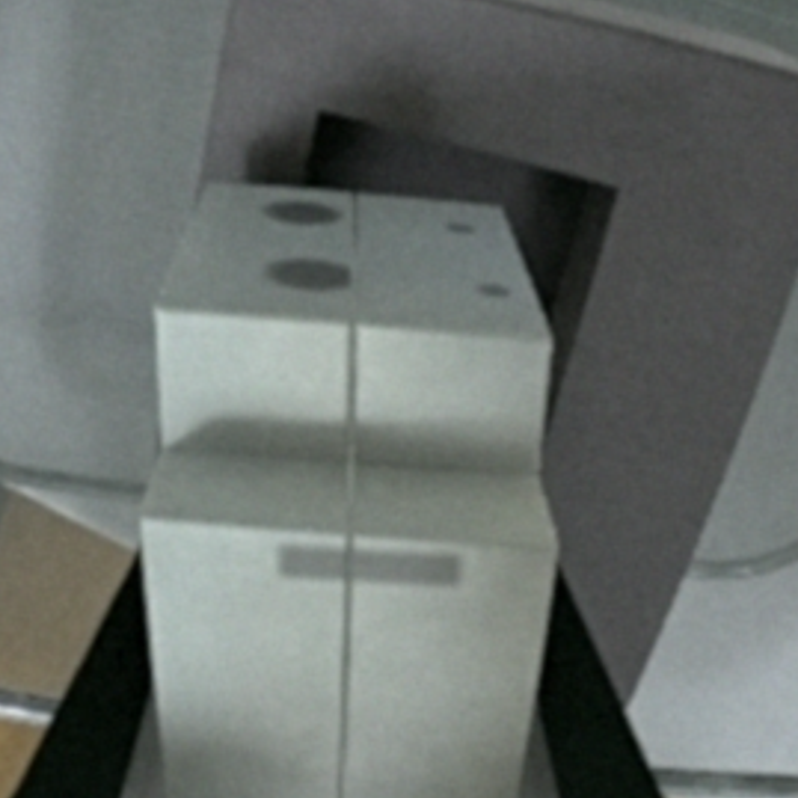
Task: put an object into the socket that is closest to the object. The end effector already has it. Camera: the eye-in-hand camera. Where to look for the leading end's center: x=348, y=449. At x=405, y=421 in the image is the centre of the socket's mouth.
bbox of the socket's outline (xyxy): [215, 108, 625, 662]
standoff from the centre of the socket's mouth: 6.7 mm
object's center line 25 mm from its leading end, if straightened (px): x=364, y=566
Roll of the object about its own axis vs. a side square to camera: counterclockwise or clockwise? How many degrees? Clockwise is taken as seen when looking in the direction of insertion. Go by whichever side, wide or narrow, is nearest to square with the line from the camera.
1° clockwise
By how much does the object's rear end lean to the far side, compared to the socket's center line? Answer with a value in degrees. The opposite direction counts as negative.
3
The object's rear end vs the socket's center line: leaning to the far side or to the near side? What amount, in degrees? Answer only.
3° to the far side
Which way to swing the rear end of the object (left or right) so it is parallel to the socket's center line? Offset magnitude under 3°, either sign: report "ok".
right
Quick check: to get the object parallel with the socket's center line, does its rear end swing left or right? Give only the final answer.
right
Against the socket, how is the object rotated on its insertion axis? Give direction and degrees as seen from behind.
Anticlockwise 11°
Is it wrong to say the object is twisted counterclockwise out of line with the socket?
No
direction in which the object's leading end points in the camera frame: [0.03, -0.50, 0.87]
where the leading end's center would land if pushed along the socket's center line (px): x=344, y=423
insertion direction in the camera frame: [-0.05, -0.44, 0.90]
